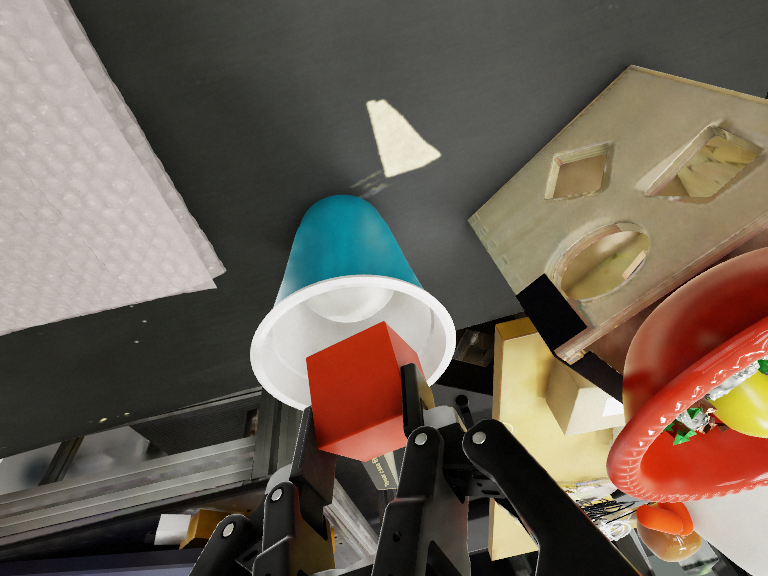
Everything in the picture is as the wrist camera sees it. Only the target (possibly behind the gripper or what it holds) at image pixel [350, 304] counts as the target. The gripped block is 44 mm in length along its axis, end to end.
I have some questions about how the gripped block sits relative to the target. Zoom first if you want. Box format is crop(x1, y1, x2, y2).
crop(240, 260, 460, 480)
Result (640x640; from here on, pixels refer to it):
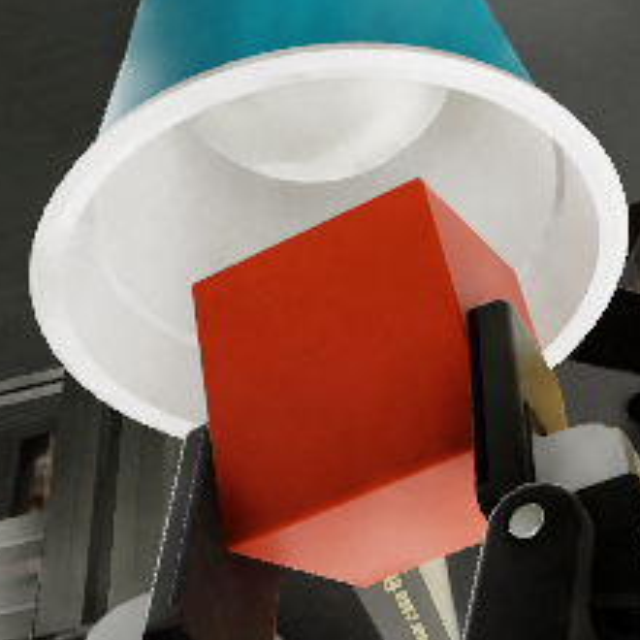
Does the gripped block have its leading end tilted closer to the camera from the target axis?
Yes
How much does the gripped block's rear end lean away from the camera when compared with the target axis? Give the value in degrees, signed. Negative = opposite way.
+12
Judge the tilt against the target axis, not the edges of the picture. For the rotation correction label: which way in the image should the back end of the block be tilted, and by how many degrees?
Left, 5°
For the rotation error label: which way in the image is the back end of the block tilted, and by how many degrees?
Right, 5°
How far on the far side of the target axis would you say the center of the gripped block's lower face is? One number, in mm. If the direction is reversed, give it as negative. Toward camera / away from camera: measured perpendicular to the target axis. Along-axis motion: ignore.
+4.5
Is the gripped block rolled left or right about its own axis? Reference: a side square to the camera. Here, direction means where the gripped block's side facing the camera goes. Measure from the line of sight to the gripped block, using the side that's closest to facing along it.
Left
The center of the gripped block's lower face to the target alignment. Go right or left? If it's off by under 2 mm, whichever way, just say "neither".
Left
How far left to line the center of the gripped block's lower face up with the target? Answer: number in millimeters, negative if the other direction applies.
+4.1
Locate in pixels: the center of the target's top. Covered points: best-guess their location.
x=321, y=129
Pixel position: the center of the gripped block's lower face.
x=362, y=275
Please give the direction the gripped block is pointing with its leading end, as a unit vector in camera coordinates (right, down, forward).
[-0.24, -0.76, 0.60]
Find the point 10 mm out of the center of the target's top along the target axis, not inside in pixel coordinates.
x=325, y=163
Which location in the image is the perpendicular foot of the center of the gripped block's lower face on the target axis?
x=337, y=262
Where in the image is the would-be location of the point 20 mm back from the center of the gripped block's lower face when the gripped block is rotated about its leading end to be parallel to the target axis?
x=375, y=368
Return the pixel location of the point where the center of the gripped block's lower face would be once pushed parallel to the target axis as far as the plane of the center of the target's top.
x=344, y=142
